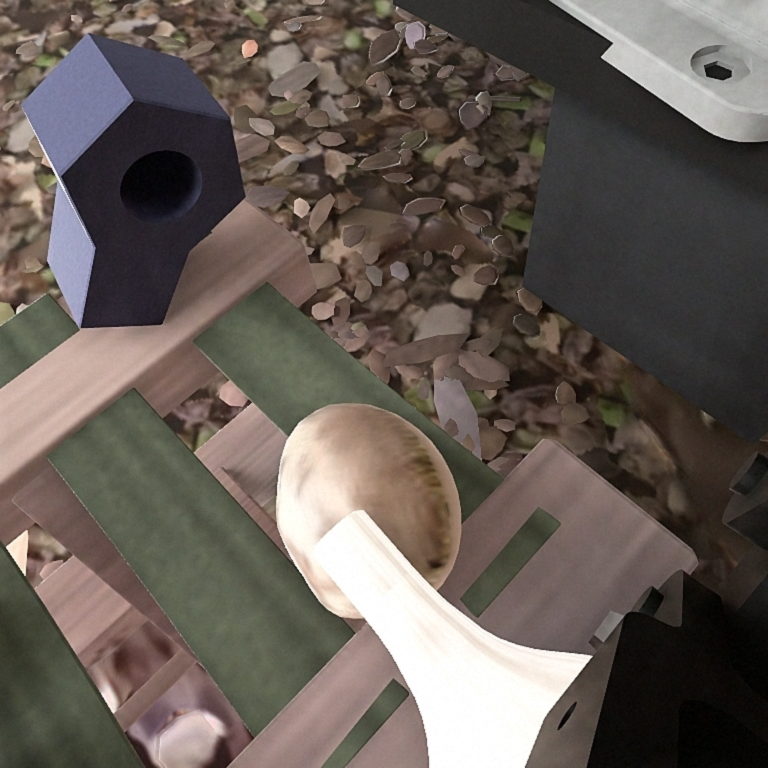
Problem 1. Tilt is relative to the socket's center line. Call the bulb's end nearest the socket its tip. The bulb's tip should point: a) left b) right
b
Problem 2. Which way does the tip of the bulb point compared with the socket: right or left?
Left
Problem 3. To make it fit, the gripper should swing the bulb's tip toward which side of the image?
Right
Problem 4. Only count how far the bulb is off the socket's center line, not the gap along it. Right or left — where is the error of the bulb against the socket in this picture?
Left
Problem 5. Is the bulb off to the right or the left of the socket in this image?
The left
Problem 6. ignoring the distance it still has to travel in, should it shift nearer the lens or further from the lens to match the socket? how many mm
nearer the lens, 2.9 mm
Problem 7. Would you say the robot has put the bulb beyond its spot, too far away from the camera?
Yes
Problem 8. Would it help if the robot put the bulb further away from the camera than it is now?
No
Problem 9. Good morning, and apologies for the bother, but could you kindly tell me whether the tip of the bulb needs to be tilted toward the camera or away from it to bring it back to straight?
Away
